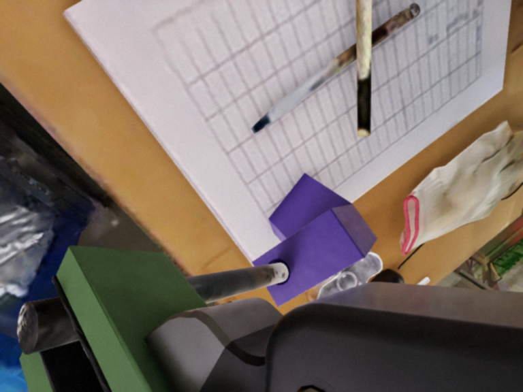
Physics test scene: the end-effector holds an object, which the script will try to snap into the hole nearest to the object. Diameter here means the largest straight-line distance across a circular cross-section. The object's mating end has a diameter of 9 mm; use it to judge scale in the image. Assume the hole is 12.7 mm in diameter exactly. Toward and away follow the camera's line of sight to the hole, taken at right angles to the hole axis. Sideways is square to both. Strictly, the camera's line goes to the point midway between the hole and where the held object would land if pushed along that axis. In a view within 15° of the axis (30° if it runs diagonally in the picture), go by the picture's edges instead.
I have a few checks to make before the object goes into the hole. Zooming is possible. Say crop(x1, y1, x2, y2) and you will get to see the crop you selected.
crop(210, 230, 310, 330)
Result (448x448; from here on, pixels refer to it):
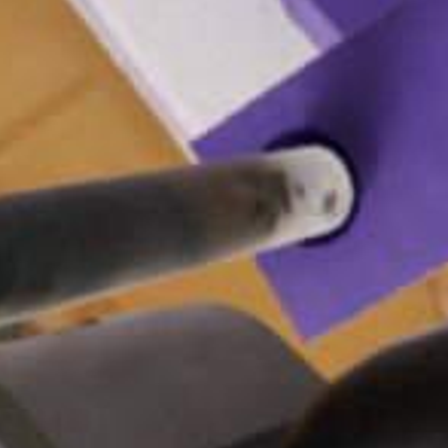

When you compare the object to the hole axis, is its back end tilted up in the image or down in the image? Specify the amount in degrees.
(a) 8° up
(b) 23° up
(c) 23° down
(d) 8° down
a

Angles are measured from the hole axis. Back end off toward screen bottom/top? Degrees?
Toward screen top, 8°

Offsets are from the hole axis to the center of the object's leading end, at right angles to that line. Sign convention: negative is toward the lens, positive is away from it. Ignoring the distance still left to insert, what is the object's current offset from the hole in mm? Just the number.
-2.4

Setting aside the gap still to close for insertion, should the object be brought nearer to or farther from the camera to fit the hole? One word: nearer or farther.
farther
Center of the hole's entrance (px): (306, 187)
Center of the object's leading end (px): (315, 188)
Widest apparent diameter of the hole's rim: 120 px
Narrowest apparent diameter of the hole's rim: 103 px
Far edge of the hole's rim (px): (261, 214)
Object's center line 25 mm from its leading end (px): (188, 217)
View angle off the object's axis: 28°
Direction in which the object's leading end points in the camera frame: [0.51, 0.12, 0.85]
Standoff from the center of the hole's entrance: 2.9 mm
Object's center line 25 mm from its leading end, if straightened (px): (205, 257)
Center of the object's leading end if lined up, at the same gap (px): (295, 193)
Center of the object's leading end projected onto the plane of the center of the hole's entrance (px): (325, 182)
